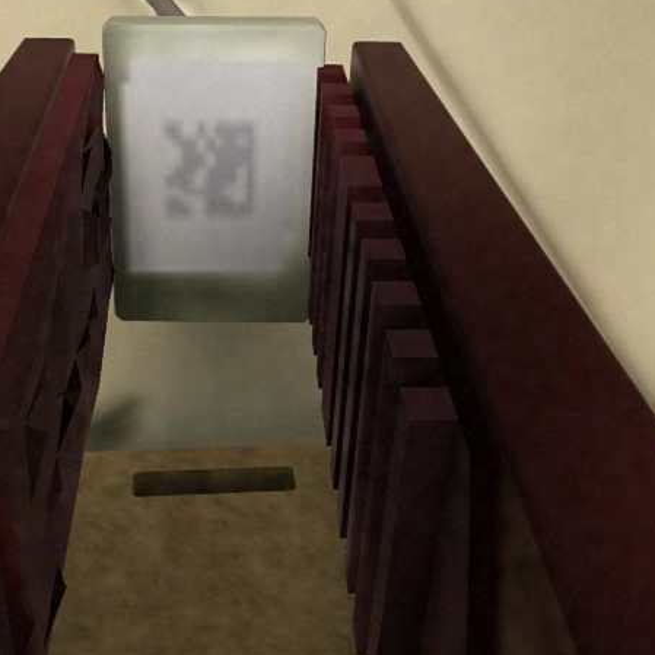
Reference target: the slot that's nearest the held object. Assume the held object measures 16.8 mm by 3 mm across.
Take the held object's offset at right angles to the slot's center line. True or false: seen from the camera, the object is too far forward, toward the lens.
True
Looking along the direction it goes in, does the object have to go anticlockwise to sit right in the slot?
Yes
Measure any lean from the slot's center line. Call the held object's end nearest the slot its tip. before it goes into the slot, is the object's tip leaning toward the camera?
yes
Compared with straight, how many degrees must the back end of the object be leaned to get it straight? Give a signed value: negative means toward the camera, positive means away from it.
-4°
